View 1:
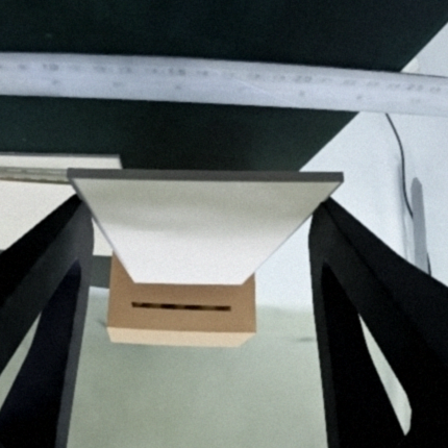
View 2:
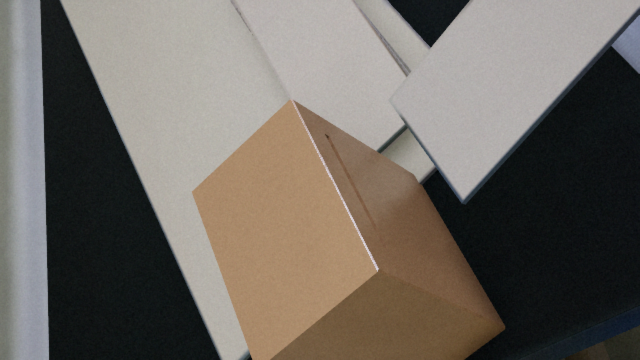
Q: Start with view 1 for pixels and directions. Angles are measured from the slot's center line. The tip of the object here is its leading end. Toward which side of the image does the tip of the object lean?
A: Right
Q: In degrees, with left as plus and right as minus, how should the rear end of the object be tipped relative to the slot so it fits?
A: -4°
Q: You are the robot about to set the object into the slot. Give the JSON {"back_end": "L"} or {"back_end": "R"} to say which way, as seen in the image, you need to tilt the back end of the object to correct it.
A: {"back_end": "R"}
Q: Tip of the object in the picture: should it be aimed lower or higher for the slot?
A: lower
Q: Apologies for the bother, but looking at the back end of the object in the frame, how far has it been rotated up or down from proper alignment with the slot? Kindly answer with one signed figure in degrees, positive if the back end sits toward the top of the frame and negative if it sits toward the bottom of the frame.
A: -8°
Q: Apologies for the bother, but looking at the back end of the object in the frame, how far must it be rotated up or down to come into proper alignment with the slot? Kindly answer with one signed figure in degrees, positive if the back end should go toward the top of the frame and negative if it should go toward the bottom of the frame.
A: +8°
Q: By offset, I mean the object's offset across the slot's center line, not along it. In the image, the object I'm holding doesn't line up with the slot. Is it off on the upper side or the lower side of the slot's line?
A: upper
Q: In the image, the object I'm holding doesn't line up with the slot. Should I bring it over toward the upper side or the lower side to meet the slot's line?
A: lower
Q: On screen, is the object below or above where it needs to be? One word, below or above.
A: above
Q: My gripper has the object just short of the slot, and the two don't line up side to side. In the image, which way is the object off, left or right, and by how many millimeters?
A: Right, 1 mm
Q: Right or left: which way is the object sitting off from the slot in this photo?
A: right
